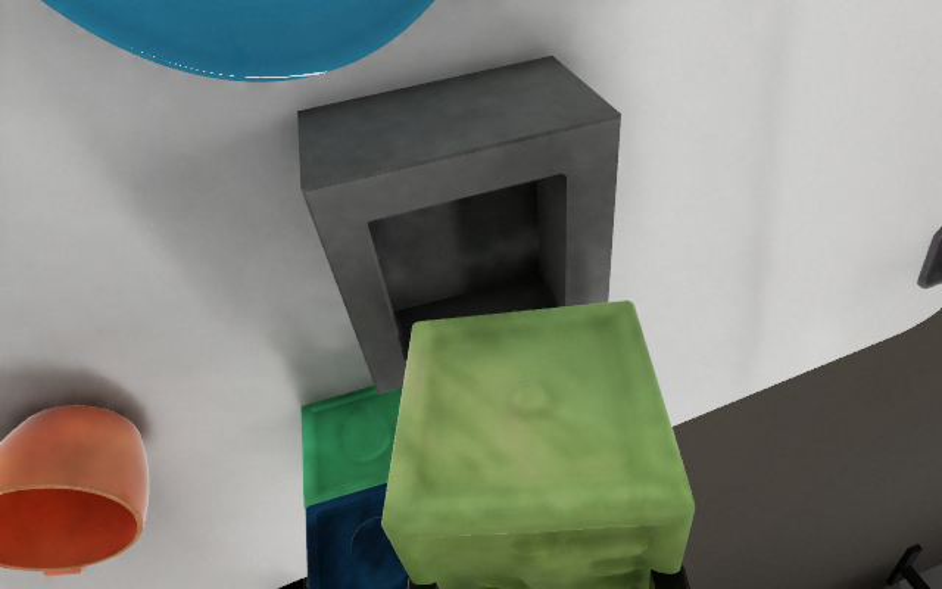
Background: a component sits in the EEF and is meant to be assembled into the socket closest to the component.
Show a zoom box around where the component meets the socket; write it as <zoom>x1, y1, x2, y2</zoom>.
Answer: <zoom>250, 9, 830, 589</zoom>
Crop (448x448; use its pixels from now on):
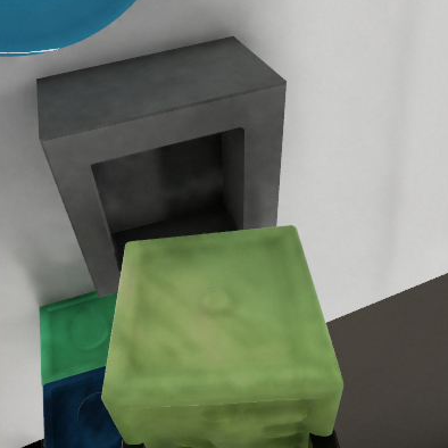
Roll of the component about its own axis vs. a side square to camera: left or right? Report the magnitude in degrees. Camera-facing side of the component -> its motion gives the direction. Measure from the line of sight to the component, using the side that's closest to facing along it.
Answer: left, 2 deg
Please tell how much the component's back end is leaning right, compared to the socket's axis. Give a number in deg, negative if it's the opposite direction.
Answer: -15
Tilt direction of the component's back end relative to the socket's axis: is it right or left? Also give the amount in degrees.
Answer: left, 15 deg
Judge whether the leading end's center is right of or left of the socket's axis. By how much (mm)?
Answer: right, 1.5 mm
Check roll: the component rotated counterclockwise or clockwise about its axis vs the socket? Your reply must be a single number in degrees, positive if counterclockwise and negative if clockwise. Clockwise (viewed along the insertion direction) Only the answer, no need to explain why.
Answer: +2
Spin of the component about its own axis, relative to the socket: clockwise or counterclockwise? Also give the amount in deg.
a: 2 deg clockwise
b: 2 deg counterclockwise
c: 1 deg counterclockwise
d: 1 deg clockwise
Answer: b
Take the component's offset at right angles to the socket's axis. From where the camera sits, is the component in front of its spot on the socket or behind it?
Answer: behind
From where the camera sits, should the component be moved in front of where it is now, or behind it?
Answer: in front
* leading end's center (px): [215, 285]
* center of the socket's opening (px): [175, 206]
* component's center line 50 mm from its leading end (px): [225, 430]
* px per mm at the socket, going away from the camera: 1.9
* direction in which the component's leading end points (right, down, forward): [0.03, -0.66, 0.75]
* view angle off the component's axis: 50 deg
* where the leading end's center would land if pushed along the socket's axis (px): [190, 230]
